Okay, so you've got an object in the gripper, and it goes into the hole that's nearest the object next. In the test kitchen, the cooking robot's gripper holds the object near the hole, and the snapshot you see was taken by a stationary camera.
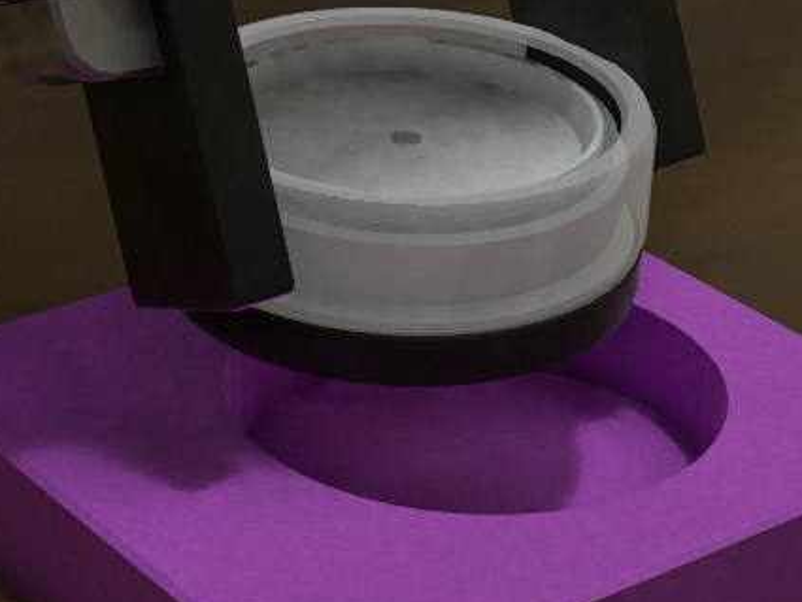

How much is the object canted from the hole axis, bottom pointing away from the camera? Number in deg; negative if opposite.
1
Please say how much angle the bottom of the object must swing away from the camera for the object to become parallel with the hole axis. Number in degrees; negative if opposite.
-1
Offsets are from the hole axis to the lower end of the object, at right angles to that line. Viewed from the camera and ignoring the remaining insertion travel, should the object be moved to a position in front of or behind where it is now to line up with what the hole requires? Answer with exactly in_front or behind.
in_front
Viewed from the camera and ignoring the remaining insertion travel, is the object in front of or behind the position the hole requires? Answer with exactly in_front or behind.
behind
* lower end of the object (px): [398, 271]
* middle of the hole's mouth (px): [475, 382]
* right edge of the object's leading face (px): [637, 285]
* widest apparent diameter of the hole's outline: 506 px
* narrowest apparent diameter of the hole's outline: 241 px
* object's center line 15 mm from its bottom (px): [403, 159]
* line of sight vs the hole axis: 61°
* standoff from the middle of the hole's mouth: 11.5 mm
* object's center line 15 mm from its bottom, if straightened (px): [401, 158]
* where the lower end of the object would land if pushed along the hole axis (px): [395, 355]
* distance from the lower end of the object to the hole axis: 11.6 mm
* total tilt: 2°
